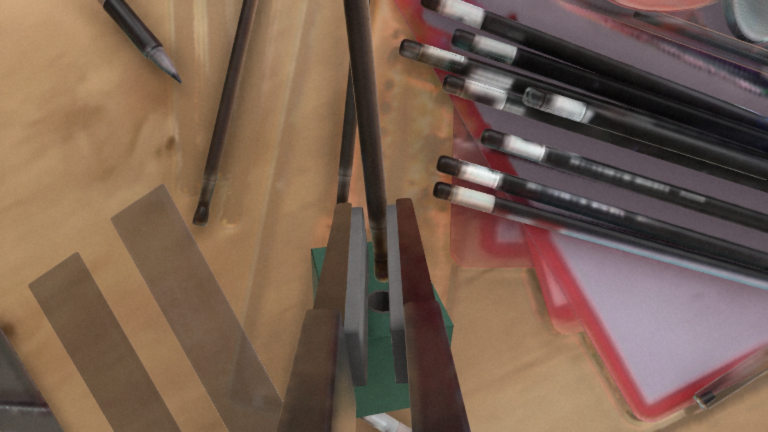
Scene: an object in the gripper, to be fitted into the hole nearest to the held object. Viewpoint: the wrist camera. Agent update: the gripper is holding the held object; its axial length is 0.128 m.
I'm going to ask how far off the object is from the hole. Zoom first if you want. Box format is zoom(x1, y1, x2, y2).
zoom(300, 200, 460, 360)
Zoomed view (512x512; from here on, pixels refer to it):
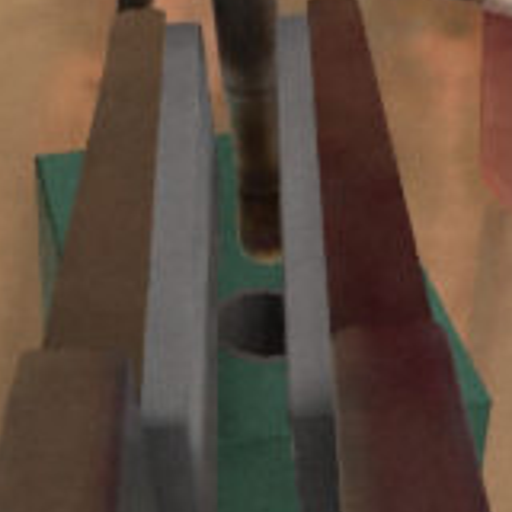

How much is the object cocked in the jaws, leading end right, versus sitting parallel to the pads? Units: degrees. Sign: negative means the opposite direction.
0
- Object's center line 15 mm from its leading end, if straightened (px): x=275, y=112

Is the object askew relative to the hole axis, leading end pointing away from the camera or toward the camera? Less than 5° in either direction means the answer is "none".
none
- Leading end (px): x=269, y=243

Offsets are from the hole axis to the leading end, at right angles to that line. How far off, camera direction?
1.5 mm too close to the camera.

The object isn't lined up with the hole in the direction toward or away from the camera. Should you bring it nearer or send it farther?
Farther
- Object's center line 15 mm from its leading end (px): x=256, y=115
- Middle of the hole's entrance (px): x=265, y=323
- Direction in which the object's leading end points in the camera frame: [0.08, 0.83, 0.55]
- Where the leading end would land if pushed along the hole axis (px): x=266, y=334

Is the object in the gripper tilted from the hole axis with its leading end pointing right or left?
Right
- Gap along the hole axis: 11.4 mm
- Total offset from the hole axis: 1.5 mm
